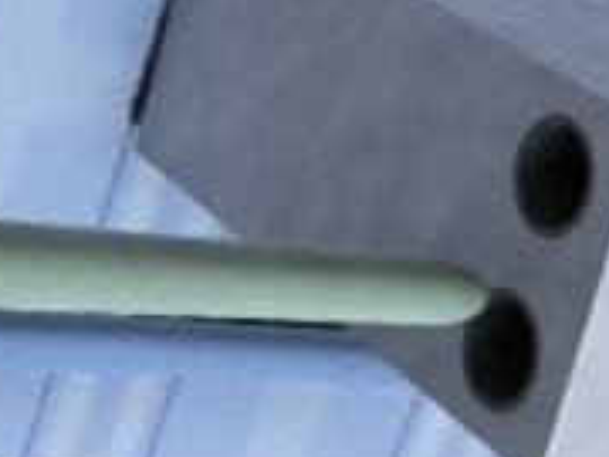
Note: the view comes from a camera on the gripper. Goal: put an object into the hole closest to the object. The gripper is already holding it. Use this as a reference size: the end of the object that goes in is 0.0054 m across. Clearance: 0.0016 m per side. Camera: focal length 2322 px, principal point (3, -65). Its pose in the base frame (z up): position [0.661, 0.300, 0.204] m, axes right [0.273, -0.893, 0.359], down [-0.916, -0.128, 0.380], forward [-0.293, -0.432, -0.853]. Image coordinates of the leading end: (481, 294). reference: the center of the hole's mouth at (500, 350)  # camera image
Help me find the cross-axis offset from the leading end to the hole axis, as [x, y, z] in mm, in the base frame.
[-3.8, 0.0, 2.2]
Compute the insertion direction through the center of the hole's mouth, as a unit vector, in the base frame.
[0.00, -1.00, 0.00]
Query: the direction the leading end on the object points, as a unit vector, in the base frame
[-0.13, -0.95, -0.27]
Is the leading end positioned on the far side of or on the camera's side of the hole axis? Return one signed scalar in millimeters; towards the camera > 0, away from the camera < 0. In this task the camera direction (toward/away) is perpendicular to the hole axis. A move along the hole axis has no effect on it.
-0.1
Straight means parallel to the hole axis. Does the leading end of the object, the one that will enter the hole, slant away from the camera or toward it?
away
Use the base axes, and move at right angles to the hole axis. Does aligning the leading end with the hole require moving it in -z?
no
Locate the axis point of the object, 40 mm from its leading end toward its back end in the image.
(155, 274)
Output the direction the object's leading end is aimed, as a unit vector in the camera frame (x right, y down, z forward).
[0.72, 0.14, 0.68]
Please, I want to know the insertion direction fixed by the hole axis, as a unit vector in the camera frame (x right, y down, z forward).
[0.89, 0.13, 0.43]
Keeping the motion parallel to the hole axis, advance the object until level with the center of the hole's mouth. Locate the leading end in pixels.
(501, 296)
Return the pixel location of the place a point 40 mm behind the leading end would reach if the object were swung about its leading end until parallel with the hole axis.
(55, 262)
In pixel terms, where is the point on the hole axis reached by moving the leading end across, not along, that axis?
(480, 348)
